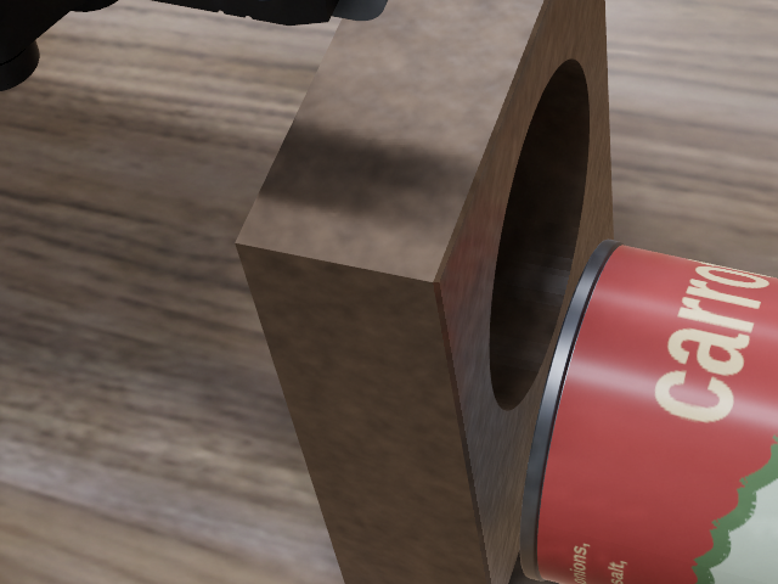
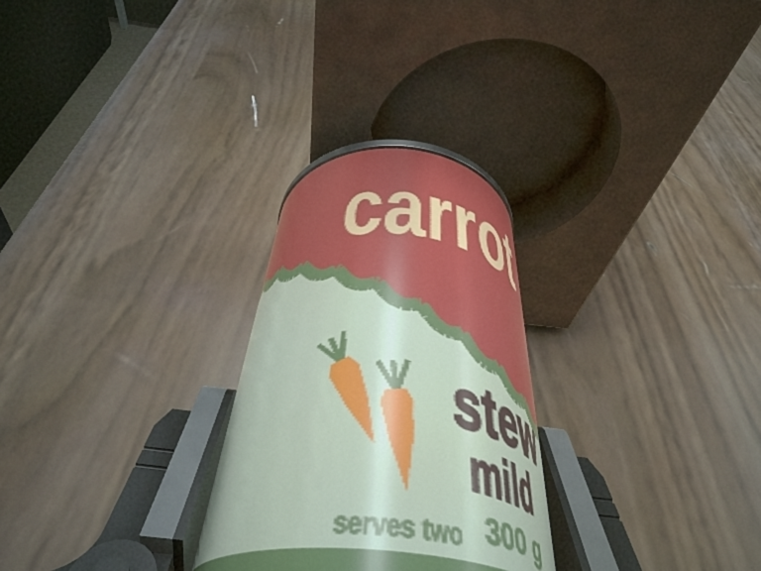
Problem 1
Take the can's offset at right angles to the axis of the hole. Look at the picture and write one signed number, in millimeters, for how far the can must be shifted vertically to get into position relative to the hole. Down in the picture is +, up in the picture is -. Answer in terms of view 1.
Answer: -31.0 mm

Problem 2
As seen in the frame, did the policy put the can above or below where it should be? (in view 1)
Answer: Below

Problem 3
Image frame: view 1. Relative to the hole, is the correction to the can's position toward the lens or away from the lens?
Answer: Toward the lens

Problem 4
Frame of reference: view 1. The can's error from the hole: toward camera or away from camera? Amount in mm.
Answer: Away from camera, 5.6 mm.
